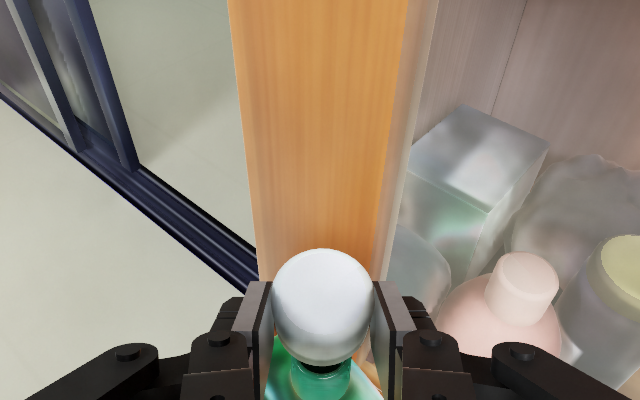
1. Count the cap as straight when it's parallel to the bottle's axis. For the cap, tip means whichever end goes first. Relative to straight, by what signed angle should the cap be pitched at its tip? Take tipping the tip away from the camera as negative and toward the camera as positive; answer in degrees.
+13°
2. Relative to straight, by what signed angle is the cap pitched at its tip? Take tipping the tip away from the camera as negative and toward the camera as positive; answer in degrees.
-13°
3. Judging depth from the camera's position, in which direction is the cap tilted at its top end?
Toward the camera's position
